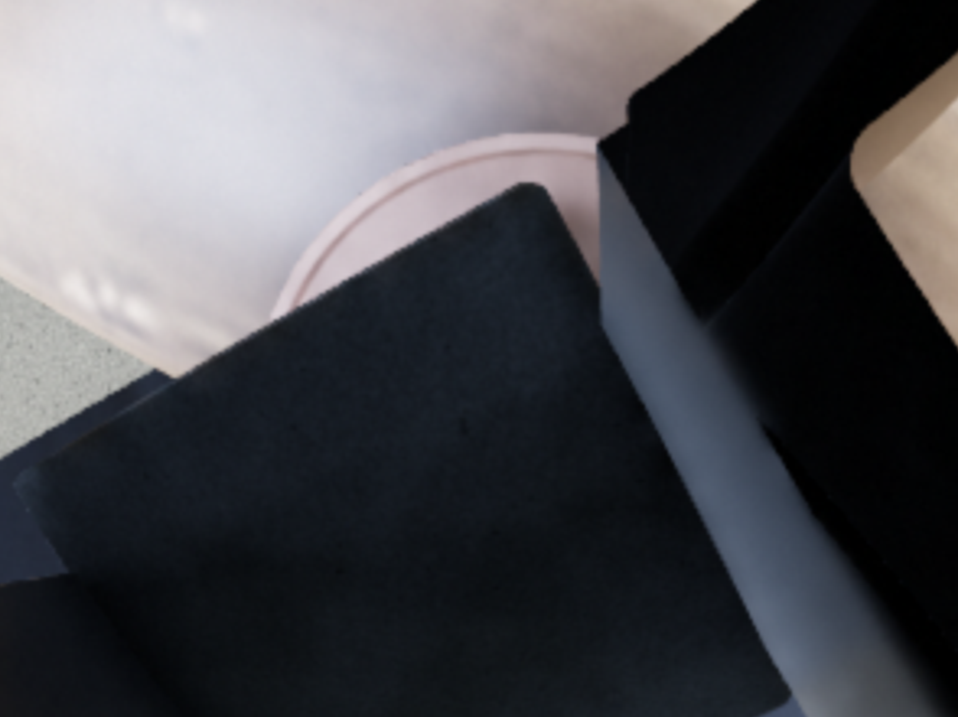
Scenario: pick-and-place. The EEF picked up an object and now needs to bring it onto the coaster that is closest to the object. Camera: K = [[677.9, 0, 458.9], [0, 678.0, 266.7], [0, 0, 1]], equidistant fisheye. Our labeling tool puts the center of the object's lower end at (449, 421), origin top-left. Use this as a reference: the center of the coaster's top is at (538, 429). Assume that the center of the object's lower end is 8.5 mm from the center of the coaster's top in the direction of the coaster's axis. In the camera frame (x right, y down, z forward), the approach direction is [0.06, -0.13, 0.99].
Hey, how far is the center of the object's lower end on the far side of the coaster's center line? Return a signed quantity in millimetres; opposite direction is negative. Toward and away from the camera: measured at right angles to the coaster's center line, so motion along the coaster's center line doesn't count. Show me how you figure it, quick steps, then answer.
Leading end at (449, 421), coaster at (538, 429)
Gap along the axis ≈ 8.5 mm
Pushed straight on, it lands at (453, 403)
Its miss has a component of 24.7 px closer to the camera
Scale that way ≈ 5.74 px/mm
Offset = 24.7 / 5.74 = 4.3 mm
Answer: -4.3
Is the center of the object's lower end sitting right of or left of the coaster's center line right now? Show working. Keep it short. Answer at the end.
Leading end at (449, 421), coaster at (538, 429)
Gap along the axis ≈ 8.5 mm
Pushed straight on, it lands at (453, 403)
Its miss has a component of 85.7 px left
Scale that way ≈ 6.15 px/mm
Offset = 85.7 / 6.15 = 13.9 mm
Answer: Left
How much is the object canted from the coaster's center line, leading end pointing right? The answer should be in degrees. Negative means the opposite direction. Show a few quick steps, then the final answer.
Leading end at (449, 421)
50 mm back along its center line: (395, 622)
If it were straight, that would be at (405, 624)
The difference has a component of 9.5 px left
At about 12.01 px/mm, that's 9.5 / 12.01 = 0.8 mm
Its rear end leans asin(0.8 / 50) = 1° that way, so its leading end points right
Answer: 1
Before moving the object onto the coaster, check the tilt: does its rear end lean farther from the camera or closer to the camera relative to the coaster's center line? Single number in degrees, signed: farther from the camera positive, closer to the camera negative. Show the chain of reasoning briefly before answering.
If it were straight, the object would be seen about 21° from end-on
It's seen about 21° from end-on
Its rear end leans 21 - 21 = 0°
Answer: 0
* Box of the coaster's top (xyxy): [275, 151, 793, 642]
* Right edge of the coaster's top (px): (792, 423)
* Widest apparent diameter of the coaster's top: 521 px
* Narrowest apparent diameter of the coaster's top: 485 px
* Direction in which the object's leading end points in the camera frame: [0.07, -0.12, 0.99]
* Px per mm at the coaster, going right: 6.1
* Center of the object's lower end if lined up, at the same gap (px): (540, 448)
